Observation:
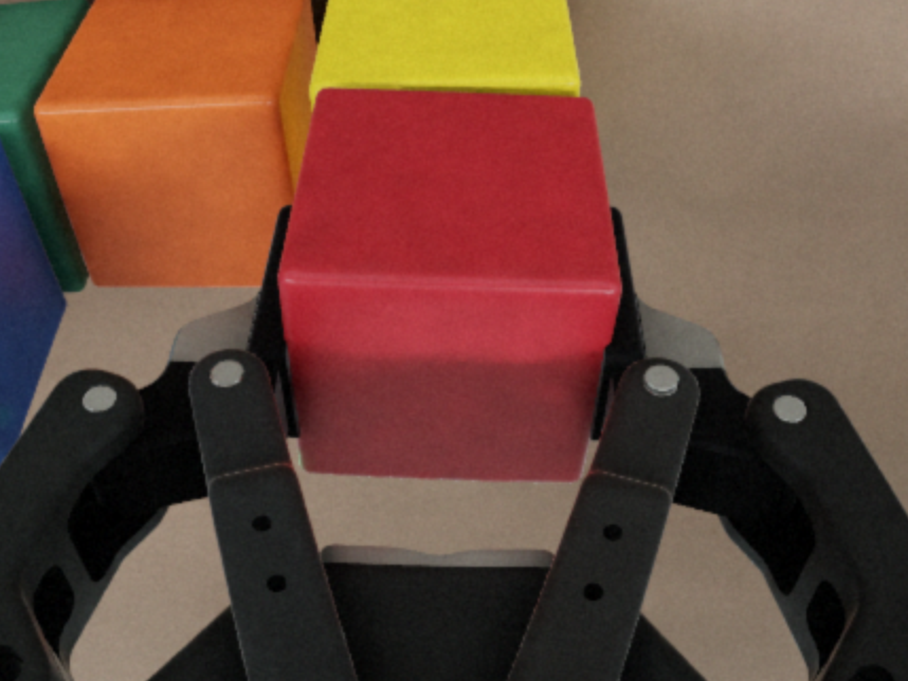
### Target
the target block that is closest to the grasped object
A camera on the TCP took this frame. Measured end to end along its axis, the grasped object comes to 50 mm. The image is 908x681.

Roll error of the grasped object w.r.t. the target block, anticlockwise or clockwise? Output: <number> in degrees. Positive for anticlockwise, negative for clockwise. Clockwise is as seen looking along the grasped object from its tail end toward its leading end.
-4.4
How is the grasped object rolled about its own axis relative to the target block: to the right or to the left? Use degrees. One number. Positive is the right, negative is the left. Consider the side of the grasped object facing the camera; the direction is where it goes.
+4.4
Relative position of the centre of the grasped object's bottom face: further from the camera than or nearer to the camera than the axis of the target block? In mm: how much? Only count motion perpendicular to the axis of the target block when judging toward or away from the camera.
0 mm
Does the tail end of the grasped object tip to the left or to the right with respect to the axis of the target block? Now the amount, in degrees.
0.5 deg left
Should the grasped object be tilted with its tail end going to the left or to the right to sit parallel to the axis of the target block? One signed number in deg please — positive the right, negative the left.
+0.5
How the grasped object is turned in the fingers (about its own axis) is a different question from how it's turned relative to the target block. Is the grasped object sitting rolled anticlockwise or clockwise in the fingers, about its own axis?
Clockwise
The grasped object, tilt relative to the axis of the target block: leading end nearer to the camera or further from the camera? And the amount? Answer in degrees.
0.1 deg further
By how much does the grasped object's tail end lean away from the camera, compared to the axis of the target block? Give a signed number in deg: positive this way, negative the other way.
-0.1
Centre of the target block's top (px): [449, 189]
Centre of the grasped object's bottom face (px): [451, 194]
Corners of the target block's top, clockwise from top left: [307, 87], [581, 79], [573, 277], [337, 283]
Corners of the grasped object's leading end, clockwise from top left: [317, 82], [593, 92], [565, 290], [328, 281]
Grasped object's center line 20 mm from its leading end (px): [448, 266]
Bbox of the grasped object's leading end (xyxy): [317, 82, 593, 290]
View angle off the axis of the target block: 39.4 deg
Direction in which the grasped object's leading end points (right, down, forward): [0.03, -0.60, 0.80]
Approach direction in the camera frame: [0.02, -0.61, 0.80]
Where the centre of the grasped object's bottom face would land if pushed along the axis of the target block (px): [451, 188]
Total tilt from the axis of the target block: 0.5 deg
